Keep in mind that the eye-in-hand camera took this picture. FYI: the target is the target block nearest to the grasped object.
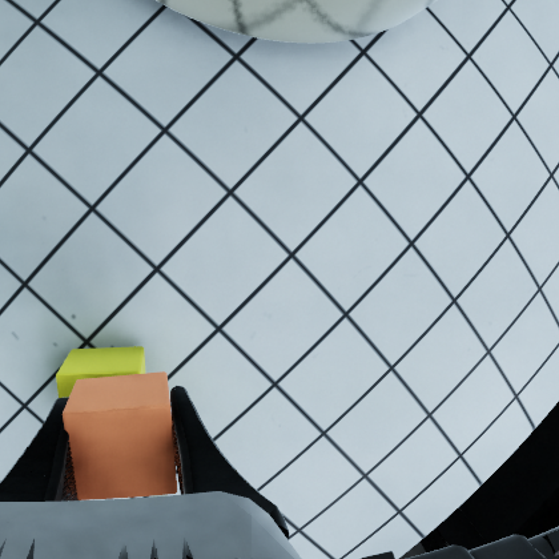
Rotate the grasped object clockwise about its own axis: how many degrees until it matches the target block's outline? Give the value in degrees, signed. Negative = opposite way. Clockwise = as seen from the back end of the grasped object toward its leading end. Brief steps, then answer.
Across its leading end, its midline runs from (81, 419) to (170, 411)
Matched to the target block, that would run from (81, 417) to (170, 413)
So it's rolled about 3° counterclockwise
=> +3

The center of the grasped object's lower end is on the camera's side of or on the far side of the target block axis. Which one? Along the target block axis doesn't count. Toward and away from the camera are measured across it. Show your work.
Leading end at (125, 415), target block at (100, 412)
Gap along the axis ≈ 7.8 mm
Pushed straight on, it lands at (127, 407)
Its miss has a component of 11.7 px towards the camera
Scale that way ≈ 2.23 px/mm
Offset = 11.7 / 2.23 = 5.2 mm
=> camera's side

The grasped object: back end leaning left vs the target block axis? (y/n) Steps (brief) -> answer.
Leading end at (125, 415)
30 mm back along its center line: (121, 451)
If it were straight, that would be at (118, 454)
The difference has a component of 2.7 px right
At about 3.03 px/mm, that's 2.7 / 3.03 = 0.9 mm
Its back end leans asin(0.9 / 30) = 2° that way, so its leading end points left
=> no
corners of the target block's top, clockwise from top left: (54, 374), (140, 371), (145, 449), (64, 450)
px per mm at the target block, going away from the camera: 2.2
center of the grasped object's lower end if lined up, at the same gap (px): (98, 421)
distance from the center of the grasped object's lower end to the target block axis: 11.1 mm
